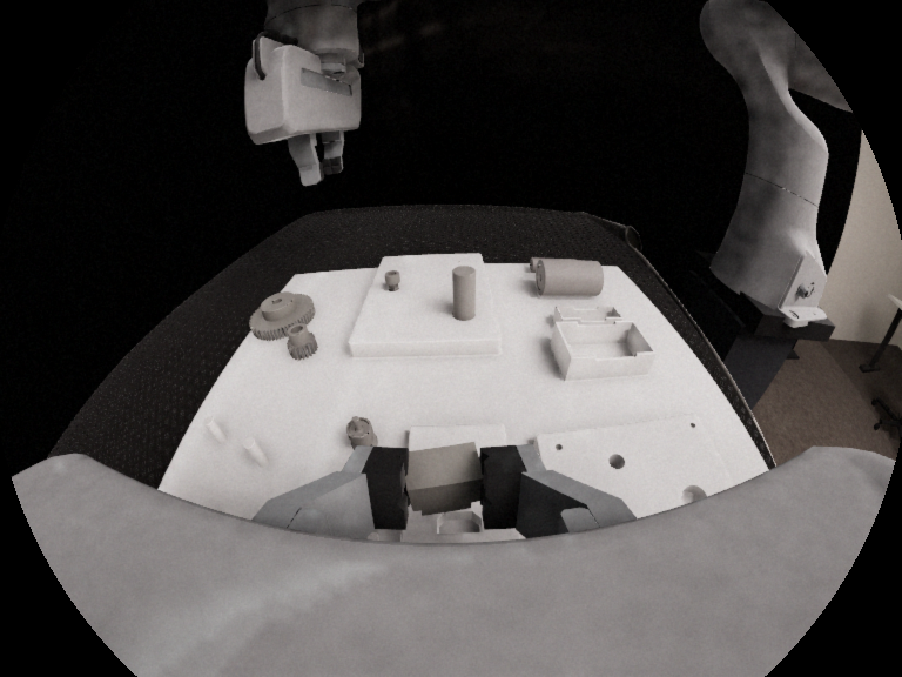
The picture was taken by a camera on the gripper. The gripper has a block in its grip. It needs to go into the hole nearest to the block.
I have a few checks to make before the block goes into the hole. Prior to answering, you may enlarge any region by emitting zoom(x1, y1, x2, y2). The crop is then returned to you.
zoom(380, 430, 530, 580)
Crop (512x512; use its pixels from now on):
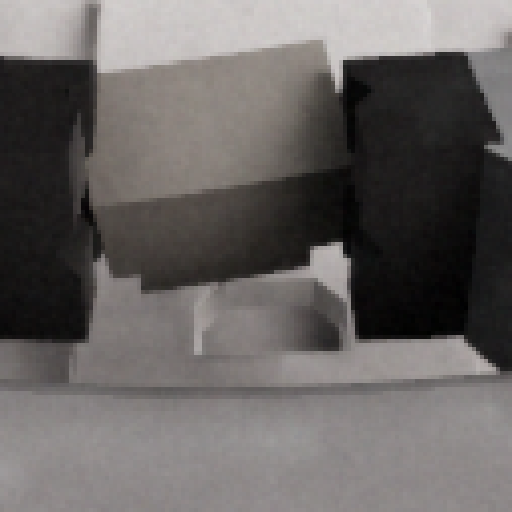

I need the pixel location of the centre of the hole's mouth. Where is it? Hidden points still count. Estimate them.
(270, 315)

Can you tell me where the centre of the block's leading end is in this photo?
(219, 244)

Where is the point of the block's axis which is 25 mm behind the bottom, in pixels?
(212, 126)

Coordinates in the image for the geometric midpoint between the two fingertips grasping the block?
(221, 124)

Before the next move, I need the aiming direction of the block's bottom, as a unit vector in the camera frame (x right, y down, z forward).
[0.01, 0.79, 0.61]

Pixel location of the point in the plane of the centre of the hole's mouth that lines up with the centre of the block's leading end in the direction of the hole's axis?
(230, 339)

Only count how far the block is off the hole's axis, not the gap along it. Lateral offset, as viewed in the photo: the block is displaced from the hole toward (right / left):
Left

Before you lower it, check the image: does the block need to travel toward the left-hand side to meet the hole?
No

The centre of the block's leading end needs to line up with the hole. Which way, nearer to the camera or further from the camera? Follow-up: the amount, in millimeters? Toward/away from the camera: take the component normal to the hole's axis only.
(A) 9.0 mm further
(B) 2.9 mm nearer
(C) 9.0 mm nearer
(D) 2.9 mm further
D

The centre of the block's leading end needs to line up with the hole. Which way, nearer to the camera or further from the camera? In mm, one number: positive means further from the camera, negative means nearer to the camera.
+2.9

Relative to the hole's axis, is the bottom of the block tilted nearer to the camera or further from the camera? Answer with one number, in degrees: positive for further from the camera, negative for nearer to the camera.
0

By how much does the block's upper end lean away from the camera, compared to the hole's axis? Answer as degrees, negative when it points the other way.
0
